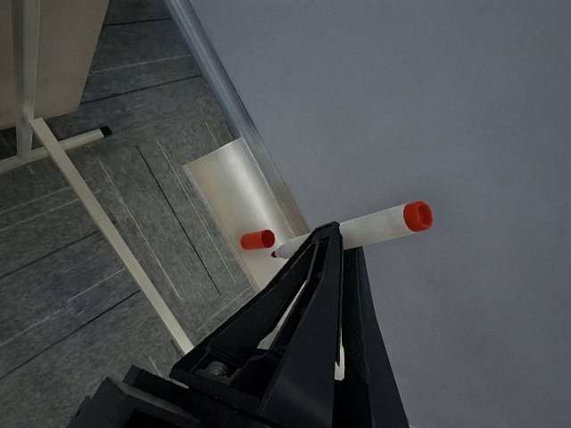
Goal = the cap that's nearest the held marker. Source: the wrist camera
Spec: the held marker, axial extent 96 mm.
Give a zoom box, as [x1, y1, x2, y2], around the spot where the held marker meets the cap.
[240, 180, 340, 280]
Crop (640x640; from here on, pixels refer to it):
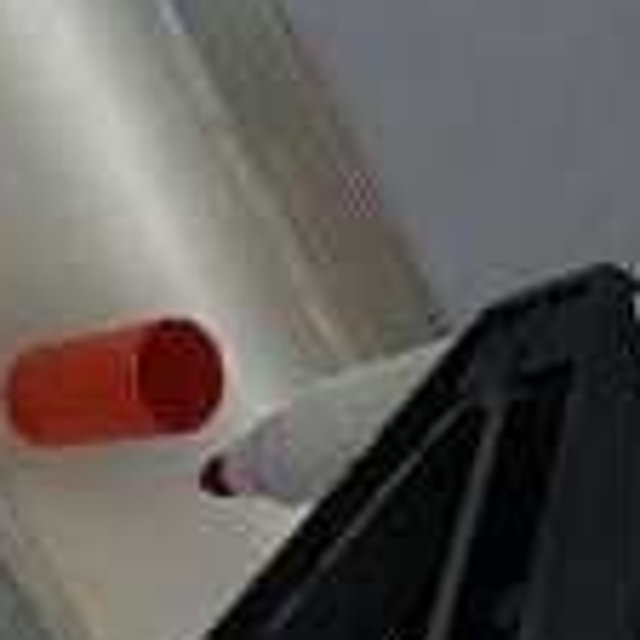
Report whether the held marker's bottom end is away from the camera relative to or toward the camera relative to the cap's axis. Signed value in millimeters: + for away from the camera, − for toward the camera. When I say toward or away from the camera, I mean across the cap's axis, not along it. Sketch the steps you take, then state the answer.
Leading end at (203, 481), cap at (179, 375)
Gap along the axis ≈ 1.1 mm
Pushed straight in, it lands at (197, 481)
Its miss has a component of 6.3 px away from the camera
Scale that way ≈ 9.26 px/mm
Offset = 6.3 / 9.26 = 0.7 mm
Answer: +0.7
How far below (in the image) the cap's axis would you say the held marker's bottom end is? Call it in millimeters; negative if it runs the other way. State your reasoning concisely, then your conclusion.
Leading end at (203, 481), cap at (179, 375)
Gap along the axis ≈ 1.1 mm
Pushed straight in, it lands at (197, 481)
Its miss has a component of 107.9 px down in the image
Scale that way ≈ 11.37 px/mm
Offset = 107.9 / 11.37 = 9.5 mm
Answer: +9.5
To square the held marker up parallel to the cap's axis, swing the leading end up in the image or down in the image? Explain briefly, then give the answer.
Leading end at (203, 481)
20 mm back along its center line: (335, 446)
If it were straight, that would be at (348, 470)
The difference has a component of 25.3 px up in the image
At about 12.52 px/mm, that's 25.3 / 12.52 = 2.0 mm
Its tail end leans asin(2.0 / 20) = 6° that way, so its leading end points down in the image
Answer: Up
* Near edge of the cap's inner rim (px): (137, 379)
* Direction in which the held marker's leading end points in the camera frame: [-0.56, 0.24, 0.79]
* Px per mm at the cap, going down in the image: 11.3
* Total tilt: 6 degrees
